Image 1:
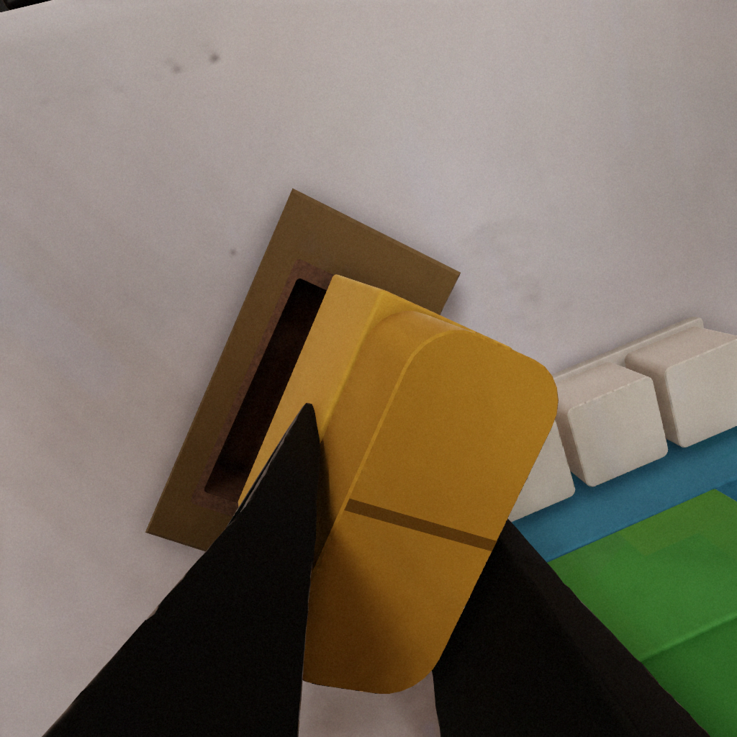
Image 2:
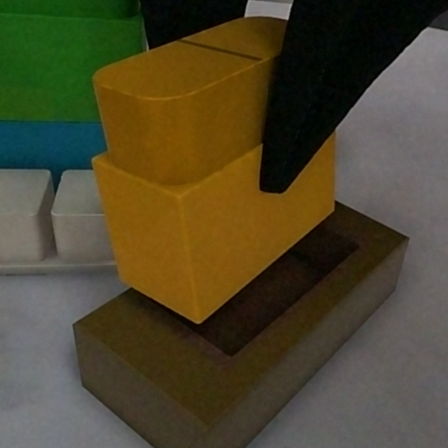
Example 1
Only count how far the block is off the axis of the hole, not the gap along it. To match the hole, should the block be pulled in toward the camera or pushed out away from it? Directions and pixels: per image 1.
Pushed out
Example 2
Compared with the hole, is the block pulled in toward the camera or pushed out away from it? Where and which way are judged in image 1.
Pulled in
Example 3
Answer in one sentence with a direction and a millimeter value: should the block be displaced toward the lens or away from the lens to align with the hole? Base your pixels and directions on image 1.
It should be displaced 1.5 mm away from the lens.
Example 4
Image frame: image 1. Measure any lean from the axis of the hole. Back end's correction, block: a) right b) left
b
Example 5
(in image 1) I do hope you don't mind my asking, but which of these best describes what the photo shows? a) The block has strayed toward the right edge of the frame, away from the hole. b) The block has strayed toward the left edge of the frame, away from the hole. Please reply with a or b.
a
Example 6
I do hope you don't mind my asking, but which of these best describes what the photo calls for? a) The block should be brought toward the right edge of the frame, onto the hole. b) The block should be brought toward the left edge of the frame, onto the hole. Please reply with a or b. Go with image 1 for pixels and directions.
b
